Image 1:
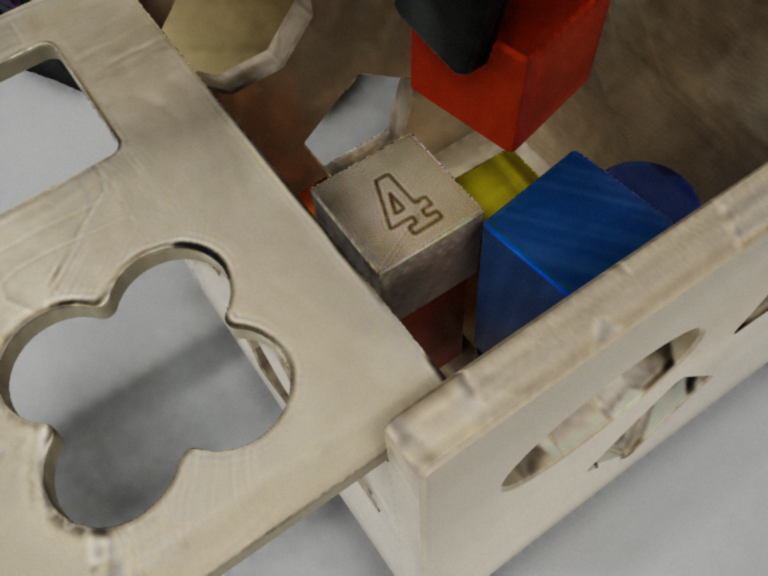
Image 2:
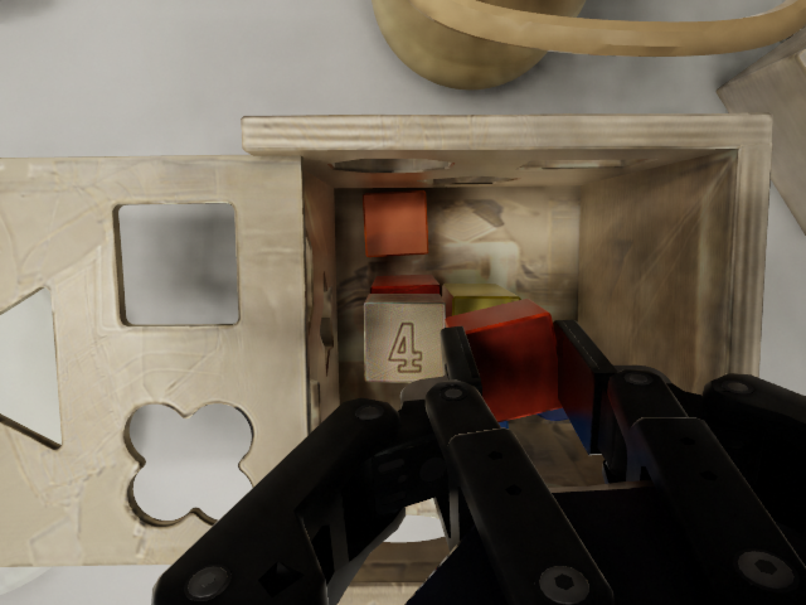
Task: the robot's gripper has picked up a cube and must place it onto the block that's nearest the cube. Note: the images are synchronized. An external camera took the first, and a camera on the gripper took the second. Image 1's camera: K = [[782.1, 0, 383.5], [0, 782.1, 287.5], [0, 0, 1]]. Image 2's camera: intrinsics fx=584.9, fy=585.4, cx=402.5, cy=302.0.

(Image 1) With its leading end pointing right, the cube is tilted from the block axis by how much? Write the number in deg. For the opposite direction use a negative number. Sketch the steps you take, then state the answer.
Leading end at [499, 83]
20 mm back along its center line: [509, 12]
If it were straight, that would be at [507, 10]
The difference has a component of 2.9 px right
At about 5.08 px/mm, that's 2.9 / 5.08 = 0.6 mm
Its rear end leans asin(0.6 / 20) = 2° that way, so its leading end points left
Final answer: -2

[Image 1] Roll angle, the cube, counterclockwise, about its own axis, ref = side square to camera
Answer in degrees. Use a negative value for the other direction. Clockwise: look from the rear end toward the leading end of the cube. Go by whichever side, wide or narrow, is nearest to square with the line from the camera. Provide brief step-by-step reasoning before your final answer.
Across its leading end, its midline runs from [450, 52] to [552, 116]
Square to the camera, that would run from [435, 76] to [565, 91]
So it's rolled about 32° clockwise
Final answer: -32

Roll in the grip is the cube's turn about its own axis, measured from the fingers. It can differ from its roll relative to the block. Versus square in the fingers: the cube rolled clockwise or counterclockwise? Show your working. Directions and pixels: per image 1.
Across its leading end, its midline runs from [450, 52] to [552, 116]
Square in the fingers, that would run from [457, 46] to [544, 122]
So it's rolled about 10° counterclockwise
Final answer: Counterclockwise

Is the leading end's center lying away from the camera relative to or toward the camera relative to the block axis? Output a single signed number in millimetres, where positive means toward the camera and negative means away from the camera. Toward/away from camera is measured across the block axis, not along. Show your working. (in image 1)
Image 1: leading end at [499, 83], block at [501, 200]
Image 2: leading end at [495, 349], block at [486, 330]
Let g be the gap along the axis, d the offset away from image 1's camera, and s the offset to the right in image 1
s ≈ -3.6 mm
In image 1 it looks 25.4 mm out along the axis: 0.6 g + 0.8 d + 0.01 s = 25.4
In image 2 it looks -1.6 mm across the axis (right is positive): 1.0 d + 0.1 s = -1.6
Solving: g = 44.0 mm, d = -1.2 mm
Final answer: +1.2

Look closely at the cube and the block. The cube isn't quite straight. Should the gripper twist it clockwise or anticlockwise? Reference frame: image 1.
clockwise

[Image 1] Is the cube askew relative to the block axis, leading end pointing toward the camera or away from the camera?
Away

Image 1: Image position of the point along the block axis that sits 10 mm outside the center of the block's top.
[504, 177]

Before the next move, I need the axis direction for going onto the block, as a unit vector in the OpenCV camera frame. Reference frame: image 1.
[0.05, 0.50, 0.87]

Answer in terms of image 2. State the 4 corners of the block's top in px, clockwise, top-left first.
[452, 295], [522, 296], [519, 365], [450, 364]

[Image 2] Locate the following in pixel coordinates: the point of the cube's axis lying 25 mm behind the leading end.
[509, 370]

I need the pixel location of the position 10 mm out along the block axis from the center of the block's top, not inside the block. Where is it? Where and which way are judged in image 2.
[490, 335]

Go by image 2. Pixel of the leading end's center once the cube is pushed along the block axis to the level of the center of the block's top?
[477, 326]

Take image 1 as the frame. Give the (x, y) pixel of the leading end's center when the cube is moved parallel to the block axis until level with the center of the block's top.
[487, 203]

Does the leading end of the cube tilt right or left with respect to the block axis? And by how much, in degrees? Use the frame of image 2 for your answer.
0 deg
